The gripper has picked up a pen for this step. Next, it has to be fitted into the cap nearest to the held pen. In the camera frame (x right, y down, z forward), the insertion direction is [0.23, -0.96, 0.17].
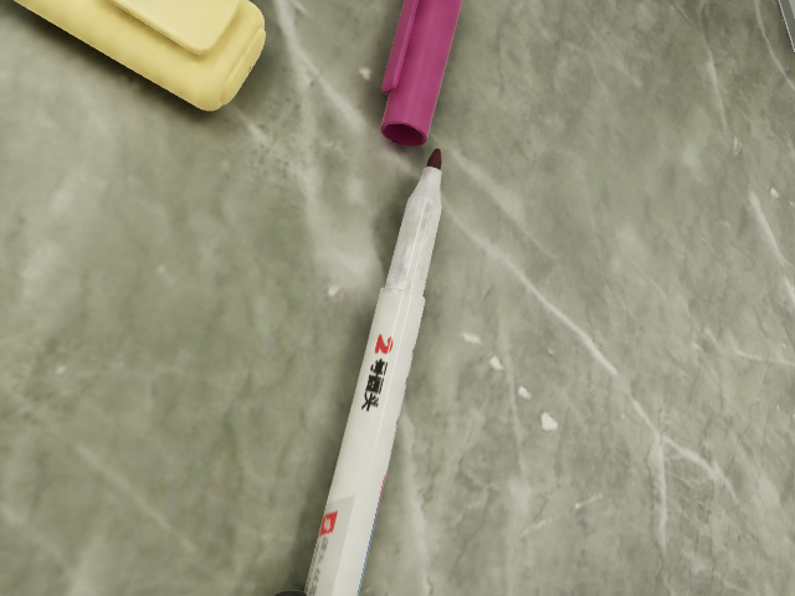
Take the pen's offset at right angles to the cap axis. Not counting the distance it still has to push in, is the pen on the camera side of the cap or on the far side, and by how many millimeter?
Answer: On the far side, 1.7 mm.
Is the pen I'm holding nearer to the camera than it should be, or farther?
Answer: It's farther than it should be.
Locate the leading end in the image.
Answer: (437,149)
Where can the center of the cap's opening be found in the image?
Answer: (403,135)
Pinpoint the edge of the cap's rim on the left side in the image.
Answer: (383,129)
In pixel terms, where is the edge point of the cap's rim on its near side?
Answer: (405,124)
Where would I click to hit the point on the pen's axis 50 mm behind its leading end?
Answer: (387,361)
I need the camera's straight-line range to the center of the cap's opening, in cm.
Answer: 12.2 cm
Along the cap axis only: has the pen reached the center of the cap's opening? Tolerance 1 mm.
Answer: Yes
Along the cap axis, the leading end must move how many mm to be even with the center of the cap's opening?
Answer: 0.4 mm
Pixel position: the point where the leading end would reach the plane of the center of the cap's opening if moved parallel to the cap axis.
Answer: (438,147)
